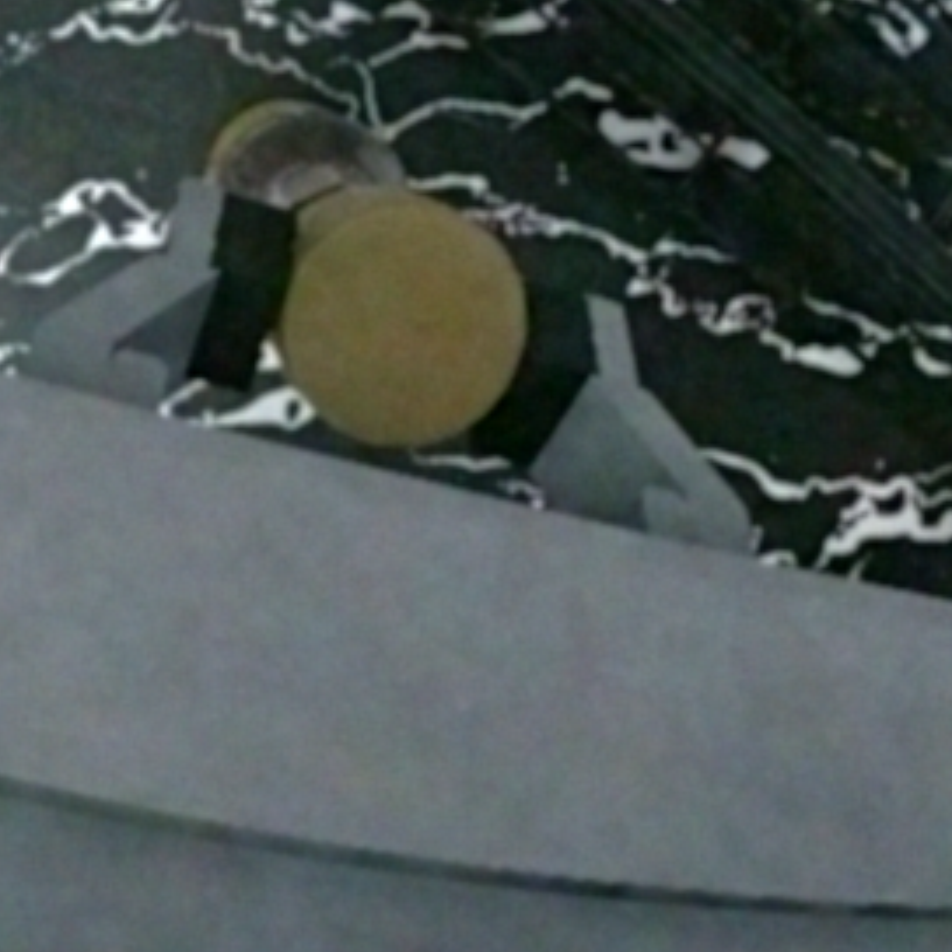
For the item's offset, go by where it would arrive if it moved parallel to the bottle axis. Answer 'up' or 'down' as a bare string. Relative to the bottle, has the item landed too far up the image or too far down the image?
down

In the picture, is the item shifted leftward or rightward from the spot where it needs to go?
It's shifted rightward.

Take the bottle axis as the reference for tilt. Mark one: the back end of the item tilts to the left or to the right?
right

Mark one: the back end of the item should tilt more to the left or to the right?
left
